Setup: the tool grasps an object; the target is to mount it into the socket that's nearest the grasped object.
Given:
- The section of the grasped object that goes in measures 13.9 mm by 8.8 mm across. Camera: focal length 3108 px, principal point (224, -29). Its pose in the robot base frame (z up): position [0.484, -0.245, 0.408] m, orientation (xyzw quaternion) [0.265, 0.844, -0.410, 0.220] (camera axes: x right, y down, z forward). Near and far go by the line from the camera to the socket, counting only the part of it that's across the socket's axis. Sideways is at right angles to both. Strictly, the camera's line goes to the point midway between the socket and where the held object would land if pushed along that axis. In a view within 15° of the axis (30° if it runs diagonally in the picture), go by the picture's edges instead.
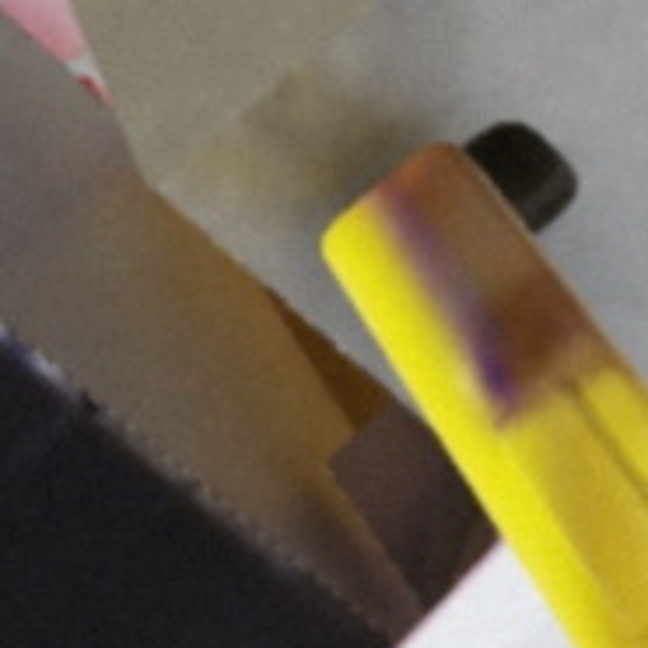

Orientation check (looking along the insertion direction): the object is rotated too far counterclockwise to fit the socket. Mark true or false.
False

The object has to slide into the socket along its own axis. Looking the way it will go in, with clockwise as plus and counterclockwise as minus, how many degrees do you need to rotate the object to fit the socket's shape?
-3°

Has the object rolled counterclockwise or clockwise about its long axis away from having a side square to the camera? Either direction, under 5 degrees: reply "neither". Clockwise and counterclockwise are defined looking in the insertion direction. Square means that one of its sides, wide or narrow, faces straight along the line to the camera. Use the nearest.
counterclockwise

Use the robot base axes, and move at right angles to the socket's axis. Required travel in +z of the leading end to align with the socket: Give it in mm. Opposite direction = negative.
-7.3

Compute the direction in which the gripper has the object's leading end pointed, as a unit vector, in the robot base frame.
[0.10, -0.99, -0.11]

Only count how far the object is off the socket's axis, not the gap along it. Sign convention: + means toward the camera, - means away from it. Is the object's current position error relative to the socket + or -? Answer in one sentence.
The error is +.

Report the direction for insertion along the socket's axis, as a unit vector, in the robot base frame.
[0.00, -1.00, 0.00]

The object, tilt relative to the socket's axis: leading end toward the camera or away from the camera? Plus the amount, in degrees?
away, 7 degrees

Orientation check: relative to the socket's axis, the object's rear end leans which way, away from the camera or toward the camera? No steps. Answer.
toward

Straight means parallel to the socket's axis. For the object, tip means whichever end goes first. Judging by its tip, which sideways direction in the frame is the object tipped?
Left

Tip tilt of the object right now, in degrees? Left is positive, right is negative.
+4°

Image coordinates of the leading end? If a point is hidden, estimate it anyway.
(400, 209)

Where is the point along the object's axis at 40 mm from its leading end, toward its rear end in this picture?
(593, 482)

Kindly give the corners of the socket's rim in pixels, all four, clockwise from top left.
(346, 242), (511, 106), (594, 187), (432, 318)

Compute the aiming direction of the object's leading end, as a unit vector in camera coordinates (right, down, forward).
[-0.28, -0.39, 0.88]

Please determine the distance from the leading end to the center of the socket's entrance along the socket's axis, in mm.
2.6 mm

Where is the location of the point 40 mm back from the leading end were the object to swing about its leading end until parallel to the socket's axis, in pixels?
(584, 552)

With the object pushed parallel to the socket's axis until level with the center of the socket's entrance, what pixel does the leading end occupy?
(390, 190)
